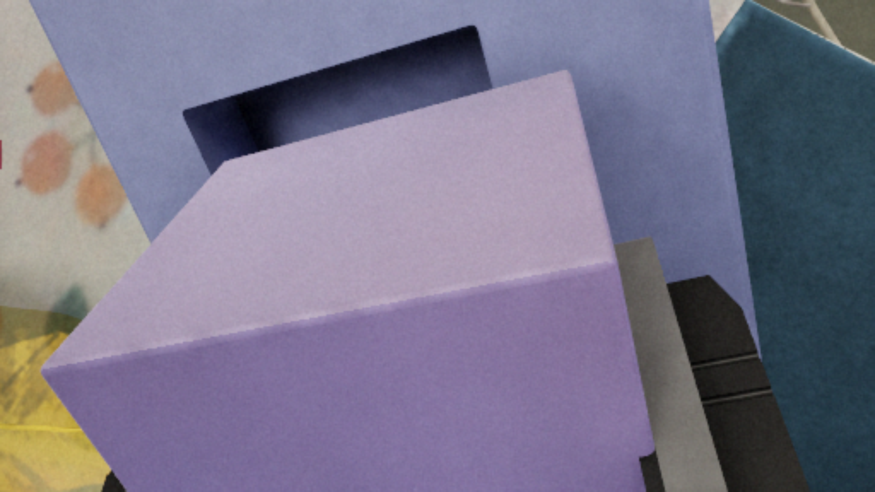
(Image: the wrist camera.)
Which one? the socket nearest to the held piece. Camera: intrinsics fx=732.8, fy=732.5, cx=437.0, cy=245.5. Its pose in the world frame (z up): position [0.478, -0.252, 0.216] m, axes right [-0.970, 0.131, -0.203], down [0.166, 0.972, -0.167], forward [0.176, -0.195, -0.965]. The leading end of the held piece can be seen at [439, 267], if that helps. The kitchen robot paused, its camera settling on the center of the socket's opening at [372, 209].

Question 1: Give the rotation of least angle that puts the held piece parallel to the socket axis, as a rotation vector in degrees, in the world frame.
[4, -1, 0]
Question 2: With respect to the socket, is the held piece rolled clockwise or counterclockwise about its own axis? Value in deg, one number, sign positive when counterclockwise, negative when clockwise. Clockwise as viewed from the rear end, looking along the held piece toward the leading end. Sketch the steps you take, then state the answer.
Across its leading end, its midline runs from [288, 299] to [604, 231]
Matched to the socket, that would run from [289, 300] to [604, 230]
So it's rolled about 0°
Answer: 0
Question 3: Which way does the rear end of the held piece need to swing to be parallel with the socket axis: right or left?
Left
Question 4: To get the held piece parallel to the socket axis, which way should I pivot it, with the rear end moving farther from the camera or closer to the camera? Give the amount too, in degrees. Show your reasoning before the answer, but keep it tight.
Leading end at [439, 267]
30 mm back along its center line: [419, 393]
If it were straight, that would be at [417, 378]
The difference has a component of 14.3 px farther from the camera
At about 6.7 px/mm, that's 14.3 / 6.7 = 2.1 mm
Its rear end leans asin(2.1 / 30) = 4° that way, so its leading end points closer to the camera
Answer: 4 deg closer
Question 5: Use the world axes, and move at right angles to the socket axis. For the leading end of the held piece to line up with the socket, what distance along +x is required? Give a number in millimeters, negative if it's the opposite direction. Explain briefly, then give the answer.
Move right ≈ -13.7 mm, along [-0.86, 0.41, -0.29]
Move farther from the camera ≈ 2.4 mm, along [0.50, 0.71, -0.50]
x: -13.7 × -0.86 + 2.4 × 0.5 = 13.0 mm
Answer: 13.0
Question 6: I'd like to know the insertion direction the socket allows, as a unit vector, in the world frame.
[0.00, -0.58, -0.82]
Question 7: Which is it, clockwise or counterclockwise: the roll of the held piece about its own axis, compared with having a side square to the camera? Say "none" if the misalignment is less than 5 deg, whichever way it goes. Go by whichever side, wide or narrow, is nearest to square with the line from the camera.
Counterclockwise
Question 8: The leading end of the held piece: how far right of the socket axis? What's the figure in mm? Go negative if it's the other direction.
13.7
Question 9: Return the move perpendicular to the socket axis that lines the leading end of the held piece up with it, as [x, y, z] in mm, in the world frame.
[13.1, -3.9, 2.8]
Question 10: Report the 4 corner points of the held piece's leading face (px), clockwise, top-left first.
[222, 159], [568, 67], [633, 362], [343, 414]
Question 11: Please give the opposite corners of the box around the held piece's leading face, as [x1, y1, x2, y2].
[222, 67, 633, 414]
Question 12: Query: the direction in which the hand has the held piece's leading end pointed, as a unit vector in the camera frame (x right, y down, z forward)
[0.08, -0.49, 0.87]
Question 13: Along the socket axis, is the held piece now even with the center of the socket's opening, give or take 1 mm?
No
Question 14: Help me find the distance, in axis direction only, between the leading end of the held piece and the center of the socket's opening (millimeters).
18.4
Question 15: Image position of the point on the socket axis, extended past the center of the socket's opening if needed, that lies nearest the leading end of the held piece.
[352, 253]
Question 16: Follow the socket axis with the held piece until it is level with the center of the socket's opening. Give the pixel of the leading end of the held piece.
[448, 221]
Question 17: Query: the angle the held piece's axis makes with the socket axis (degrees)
4
